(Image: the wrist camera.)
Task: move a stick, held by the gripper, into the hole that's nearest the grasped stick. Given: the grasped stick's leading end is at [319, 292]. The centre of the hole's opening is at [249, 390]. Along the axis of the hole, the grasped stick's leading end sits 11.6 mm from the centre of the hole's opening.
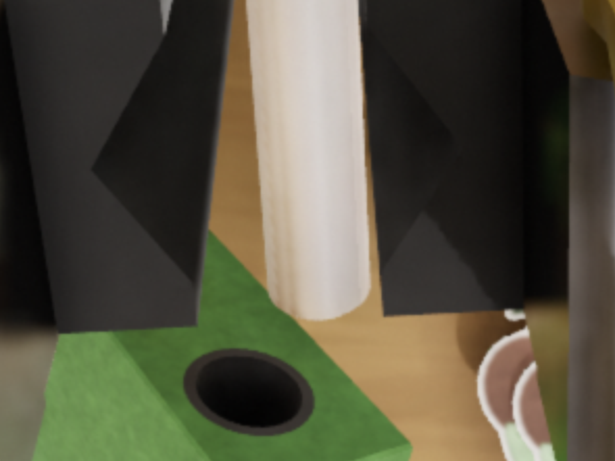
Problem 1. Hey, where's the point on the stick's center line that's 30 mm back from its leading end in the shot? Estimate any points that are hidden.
[304, 41]

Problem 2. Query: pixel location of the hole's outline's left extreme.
[196, 376]

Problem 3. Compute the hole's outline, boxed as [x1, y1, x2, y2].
[195, 356, 302, 427]

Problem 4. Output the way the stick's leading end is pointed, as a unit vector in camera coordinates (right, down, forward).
[0.05, 0.93, 0.36]

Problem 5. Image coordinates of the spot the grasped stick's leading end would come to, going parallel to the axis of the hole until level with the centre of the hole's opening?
[297, 380]

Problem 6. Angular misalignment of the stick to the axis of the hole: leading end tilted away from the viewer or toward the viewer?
Away

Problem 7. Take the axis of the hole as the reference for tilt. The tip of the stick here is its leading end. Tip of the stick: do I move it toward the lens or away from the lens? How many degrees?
Toward the lens, 5°

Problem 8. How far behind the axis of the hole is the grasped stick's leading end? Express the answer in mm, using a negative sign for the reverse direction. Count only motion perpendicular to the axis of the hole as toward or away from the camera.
+4

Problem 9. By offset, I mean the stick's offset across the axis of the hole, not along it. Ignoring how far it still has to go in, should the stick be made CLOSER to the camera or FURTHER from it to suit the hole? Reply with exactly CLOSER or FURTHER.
CLOSER
